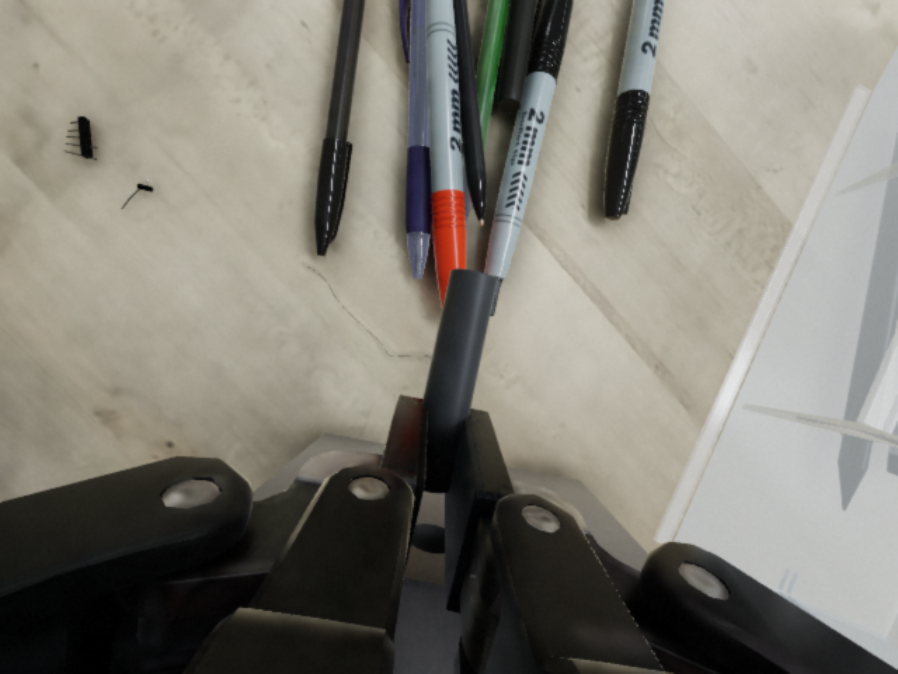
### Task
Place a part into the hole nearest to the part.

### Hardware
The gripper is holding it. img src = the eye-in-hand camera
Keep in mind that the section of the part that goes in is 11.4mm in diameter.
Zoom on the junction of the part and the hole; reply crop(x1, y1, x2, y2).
crop(190, 240, 600, 650)
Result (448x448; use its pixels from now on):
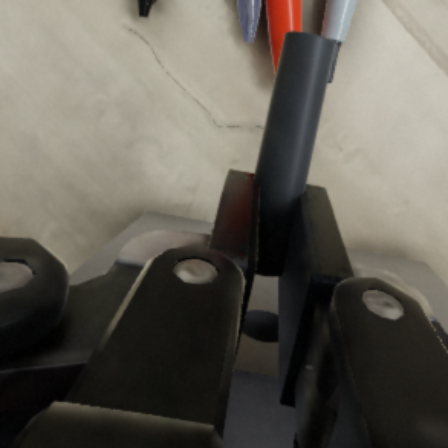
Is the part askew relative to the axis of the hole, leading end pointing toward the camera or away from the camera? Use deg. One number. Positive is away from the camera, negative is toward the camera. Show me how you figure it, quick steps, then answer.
If it were straight, the part would be seen about 68° from end-on
It's seen about 69° from end-on
Its tail end leans 69 - 68 = 1° away from the camera, so its leading end points toward the camera
So: -1
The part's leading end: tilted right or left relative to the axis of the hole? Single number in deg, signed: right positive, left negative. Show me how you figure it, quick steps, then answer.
Leading end at (262, 265)
50 mm back along its center line: (310, 36)
If it were straight, that would be at (305, 34)
The difference has a component of 5.4 px right
At about 4.68 px/mm, that's 5.4 / 4.68 = 1.2 mm
Its tail end leans asin(1.2 / 50) = 1° that way, so its leading end points left
So: -1
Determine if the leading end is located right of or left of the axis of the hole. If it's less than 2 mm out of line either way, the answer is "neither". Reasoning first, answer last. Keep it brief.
Leading end at (262, 265), hole at (263, 325)
Gap along the axis ≈ 15.3 mm
Pushed straight in, it lands at (248, 335)
Its miss has a component of 13.0 px left
Scale that way ≈ 4.54 px/mm
Offset = 13.0 / 4.54 = 2.9 mm
So: Left
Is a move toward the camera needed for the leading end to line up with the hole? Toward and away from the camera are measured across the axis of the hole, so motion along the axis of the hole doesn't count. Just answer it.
No
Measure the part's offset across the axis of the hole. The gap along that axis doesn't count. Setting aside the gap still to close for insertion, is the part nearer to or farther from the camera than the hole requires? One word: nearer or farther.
nearer
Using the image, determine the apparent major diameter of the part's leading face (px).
53 px
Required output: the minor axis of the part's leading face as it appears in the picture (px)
21 px
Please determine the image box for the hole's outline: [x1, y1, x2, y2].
[236, 310, 291, 342]
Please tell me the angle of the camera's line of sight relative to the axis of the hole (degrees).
61°
